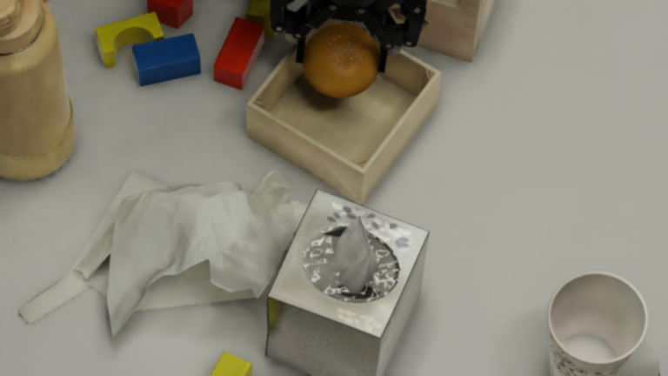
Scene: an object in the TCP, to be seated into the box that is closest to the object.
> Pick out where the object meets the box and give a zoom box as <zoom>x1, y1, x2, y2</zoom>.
<zoom>190, 0, 530, 340</zoom>
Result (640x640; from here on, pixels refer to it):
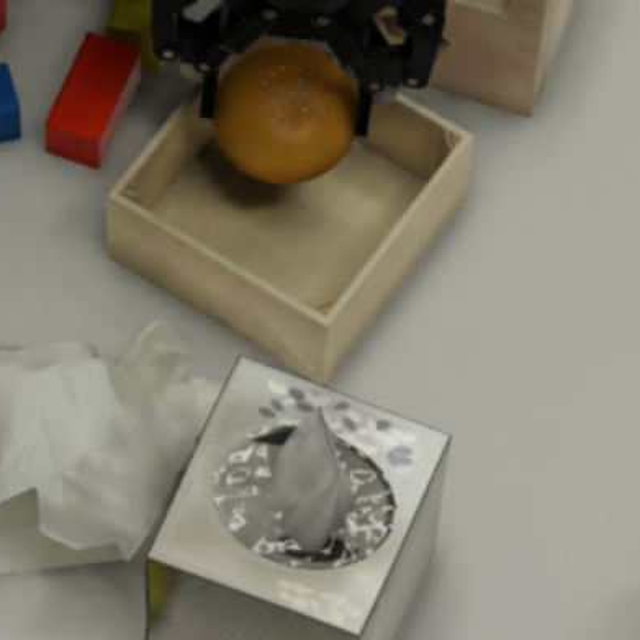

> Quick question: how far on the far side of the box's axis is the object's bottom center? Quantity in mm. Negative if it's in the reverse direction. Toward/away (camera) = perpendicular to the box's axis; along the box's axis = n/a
24

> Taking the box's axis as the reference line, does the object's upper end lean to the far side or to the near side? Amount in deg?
Near side, 10 degrees
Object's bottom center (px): [284, 115]
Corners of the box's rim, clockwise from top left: [259, 21], [461, 138], [326, 315], [121, 192]
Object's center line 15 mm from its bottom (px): [286, 104]
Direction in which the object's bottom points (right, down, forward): [-0.05, 0.31, 0.95]
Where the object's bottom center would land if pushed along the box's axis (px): [284, 123]
